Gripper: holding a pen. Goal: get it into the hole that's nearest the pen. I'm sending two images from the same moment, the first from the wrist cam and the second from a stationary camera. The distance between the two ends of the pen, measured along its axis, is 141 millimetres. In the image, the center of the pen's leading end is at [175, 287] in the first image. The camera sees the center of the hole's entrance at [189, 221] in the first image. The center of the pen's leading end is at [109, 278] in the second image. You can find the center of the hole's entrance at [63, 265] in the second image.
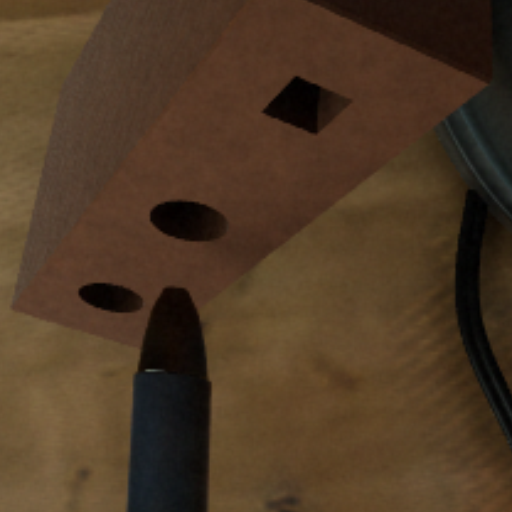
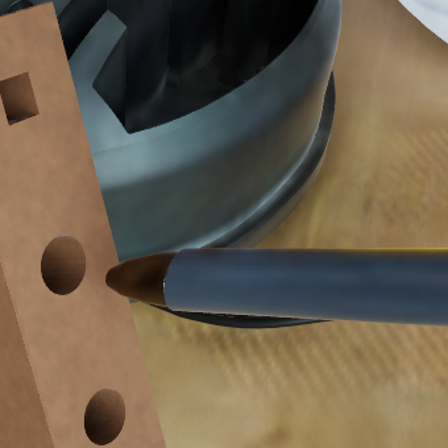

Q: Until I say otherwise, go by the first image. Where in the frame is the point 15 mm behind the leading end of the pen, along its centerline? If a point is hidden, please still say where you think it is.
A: [171, 398]

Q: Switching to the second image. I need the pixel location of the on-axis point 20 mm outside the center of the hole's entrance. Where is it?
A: [160, 263]

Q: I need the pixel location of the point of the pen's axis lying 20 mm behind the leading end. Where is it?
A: [229, 281]

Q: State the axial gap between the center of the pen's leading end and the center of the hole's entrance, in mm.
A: 8.9

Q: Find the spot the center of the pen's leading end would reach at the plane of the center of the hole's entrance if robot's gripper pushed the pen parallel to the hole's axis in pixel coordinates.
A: [69, 277]

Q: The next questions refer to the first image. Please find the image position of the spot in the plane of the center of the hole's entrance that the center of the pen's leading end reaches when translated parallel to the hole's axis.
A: [183, 230]

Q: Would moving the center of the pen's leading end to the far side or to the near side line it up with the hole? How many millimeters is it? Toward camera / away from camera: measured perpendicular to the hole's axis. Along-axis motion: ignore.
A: 2.5 mm to the near side

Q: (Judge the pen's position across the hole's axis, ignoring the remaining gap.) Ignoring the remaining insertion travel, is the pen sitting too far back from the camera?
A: Yes.

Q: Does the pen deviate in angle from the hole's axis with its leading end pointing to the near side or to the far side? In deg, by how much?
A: 7 degrees to the near side

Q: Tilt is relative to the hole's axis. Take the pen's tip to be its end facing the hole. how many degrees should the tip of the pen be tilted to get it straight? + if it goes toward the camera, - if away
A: -7°

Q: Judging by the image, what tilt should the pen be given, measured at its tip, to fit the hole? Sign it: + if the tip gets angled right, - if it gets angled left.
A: 6°

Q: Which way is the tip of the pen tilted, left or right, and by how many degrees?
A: Left, 6 degrees
